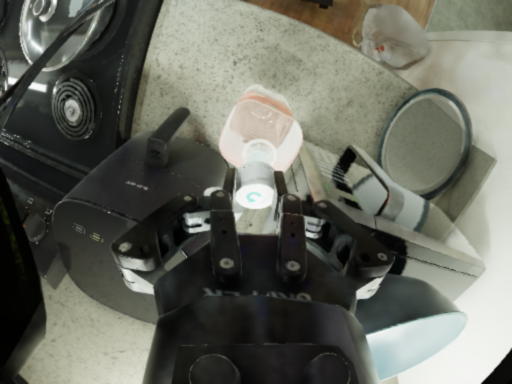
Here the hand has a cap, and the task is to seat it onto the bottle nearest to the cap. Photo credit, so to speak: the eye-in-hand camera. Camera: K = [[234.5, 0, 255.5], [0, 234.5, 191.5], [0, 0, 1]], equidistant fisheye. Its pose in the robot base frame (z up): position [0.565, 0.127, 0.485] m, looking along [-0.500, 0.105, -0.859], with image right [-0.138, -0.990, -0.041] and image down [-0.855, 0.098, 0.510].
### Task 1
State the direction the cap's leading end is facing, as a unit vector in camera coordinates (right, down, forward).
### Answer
[0.01, -0.76, 0.65]
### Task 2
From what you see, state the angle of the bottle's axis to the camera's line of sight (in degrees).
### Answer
24°
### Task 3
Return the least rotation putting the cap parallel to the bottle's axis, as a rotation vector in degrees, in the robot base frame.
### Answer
[1, 19, 0]
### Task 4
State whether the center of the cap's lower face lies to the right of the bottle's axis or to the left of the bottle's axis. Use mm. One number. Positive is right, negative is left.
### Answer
0
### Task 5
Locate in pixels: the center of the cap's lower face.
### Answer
[256, 175]
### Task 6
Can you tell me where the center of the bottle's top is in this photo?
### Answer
[257, 163]
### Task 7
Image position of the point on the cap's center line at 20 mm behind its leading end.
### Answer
[255, 194]
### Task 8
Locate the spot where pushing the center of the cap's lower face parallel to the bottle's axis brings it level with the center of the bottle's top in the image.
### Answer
[257, 164]
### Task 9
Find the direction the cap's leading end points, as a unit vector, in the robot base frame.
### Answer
[0.32, -0.01, -0.95]
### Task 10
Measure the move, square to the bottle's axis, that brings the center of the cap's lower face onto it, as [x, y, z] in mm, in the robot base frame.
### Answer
[0.6, -0.4, 0.0]
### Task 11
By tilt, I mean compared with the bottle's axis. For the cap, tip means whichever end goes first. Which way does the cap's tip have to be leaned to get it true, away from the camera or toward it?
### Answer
Away
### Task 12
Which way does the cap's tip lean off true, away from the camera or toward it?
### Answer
Toward
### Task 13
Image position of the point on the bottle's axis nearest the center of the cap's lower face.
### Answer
[256, 174]
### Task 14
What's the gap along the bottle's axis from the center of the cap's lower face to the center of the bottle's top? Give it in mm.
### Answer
20 mm
